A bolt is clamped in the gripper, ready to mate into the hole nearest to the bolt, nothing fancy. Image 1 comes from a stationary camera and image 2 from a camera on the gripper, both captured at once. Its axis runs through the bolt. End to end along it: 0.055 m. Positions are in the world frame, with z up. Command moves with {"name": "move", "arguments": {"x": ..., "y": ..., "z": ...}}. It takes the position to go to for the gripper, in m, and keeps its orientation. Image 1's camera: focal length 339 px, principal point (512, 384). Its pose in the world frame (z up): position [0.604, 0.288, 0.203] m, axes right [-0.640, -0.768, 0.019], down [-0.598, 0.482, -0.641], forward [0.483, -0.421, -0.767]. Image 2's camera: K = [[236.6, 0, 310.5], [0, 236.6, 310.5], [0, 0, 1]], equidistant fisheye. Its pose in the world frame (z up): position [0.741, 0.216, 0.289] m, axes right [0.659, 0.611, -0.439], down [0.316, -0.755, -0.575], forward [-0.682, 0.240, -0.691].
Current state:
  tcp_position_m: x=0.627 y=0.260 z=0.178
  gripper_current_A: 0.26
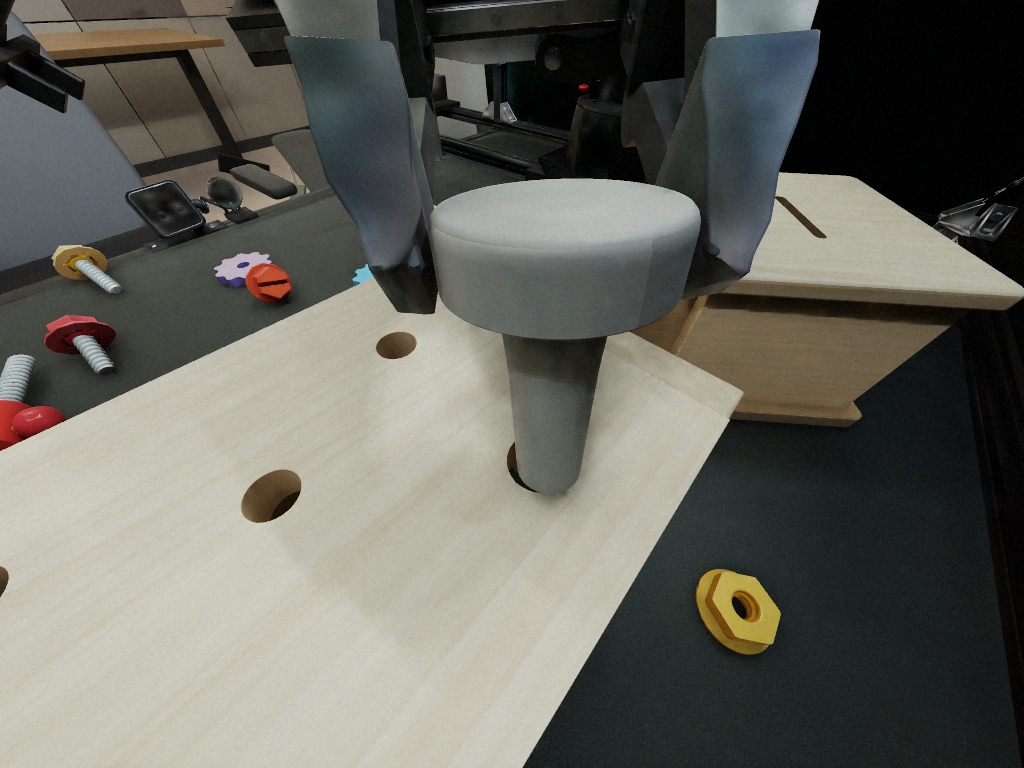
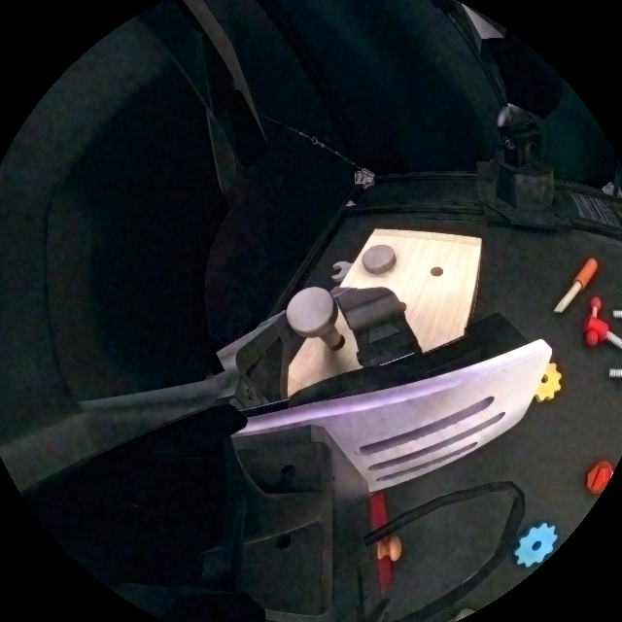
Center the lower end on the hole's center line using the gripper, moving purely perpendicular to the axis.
{"name": "move", "arguments": {"x": 0.630, "y": 0.259, "z": 0.178}}
